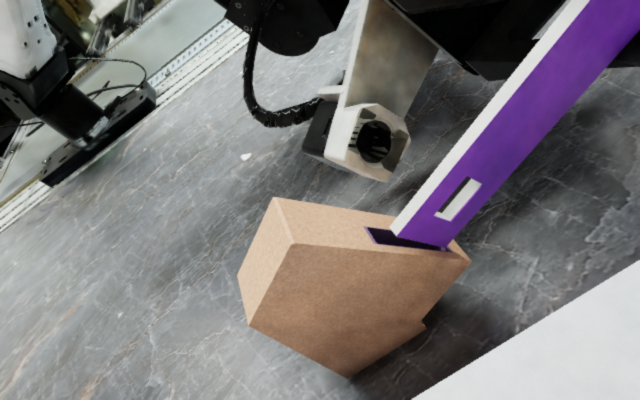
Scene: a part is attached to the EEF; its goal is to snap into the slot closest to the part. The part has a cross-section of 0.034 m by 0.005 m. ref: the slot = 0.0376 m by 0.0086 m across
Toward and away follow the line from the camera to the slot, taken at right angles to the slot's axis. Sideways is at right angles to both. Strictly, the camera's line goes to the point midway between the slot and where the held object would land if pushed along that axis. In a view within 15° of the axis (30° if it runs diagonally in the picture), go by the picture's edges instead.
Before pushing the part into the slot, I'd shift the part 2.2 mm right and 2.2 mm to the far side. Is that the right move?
Not yet. That move goes the wrong way. Tilt the part's rear end 4° left and 10° to the near side, pivoting on its leading end. Twist it 9° clockwise, as seen from its rear end. Shift the part 2.2 mm left and 2.2 mm to the far side. Then guide it straight in.
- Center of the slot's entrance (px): (410, 240)
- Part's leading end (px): (418, 238)
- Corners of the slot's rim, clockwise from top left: (366, 227), (438, 237), (450, 251), (377, 243)
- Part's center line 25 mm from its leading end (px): (464, 185)
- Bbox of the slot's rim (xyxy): [366, 227, 450, 251]
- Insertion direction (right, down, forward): [-0.42, 0.78, 0.47]
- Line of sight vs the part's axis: 75°
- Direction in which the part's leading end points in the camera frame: [-0.54, 0.77, 0.33]
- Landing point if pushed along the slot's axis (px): (413, 245)
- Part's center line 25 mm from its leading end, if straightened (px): (459, 184)
